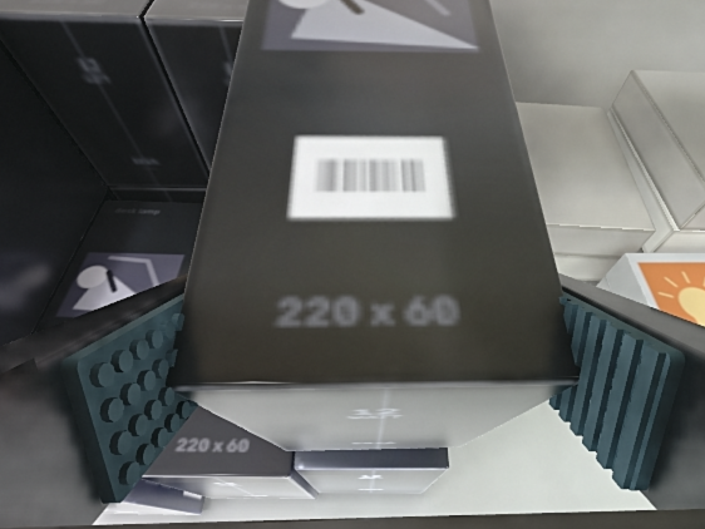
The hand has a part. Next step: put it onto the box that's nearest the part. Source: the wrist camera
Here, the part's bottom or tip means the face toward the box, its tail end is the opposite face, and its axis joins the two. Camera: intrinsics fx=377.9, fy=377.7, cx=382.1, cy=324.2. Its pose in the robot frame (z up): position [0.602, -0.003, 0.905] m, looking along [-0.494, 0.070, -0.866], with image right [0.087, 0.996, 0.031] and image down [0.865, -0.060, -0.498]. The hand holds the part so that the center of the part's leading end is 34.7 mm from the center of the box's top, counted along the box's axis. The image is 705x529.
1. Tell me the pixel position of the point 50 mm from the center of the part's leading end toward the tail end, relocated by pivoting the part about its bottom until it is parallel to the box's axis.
(372, 179)
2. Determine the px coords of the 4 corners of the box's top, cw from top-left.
(322, 191), (425, 193), (450, 469), (292, 469)
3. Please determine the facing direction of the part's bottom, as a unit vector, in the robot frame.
[-0.10, 0.01, -1.00]
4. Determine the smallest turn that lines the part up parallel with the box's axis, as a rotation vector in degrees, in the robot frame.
[-1, -6, 0]
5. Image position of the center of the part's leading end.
(371, 259)
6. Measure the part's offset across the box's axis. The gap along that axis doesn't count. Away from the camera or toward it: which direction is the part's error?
Away from the camera.
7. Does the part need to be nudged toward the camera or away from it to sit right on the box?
Toward it
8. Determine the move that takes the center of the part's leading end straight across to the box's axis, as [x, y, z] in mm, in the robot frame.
[3.3, 1.0, 0.0]
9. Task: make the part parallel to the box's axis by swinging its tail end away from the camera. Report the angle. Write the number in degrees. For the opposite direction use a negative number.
6
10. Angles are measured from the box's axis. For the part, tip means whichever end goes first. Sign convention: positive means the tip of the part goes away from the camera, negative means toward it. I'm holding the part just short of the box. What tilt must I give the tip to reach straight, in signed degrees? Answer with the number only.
-6
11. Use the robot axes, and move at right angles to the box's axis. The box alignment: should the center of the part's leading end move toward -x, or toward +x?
+x
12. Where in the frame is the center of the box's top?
(373, 302)
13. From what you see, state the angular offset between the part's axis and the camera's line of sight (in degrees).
34 deg
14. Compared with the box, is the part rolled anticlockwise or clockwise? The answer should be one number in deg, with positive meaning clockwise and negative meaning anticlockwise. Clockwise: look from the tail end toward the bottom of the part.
-1
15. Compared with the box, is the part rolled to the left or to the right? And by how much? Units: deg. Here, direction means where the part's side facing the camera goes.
right, 1 deg
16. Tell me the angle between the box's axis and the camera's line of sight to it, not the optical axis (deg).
33 deg
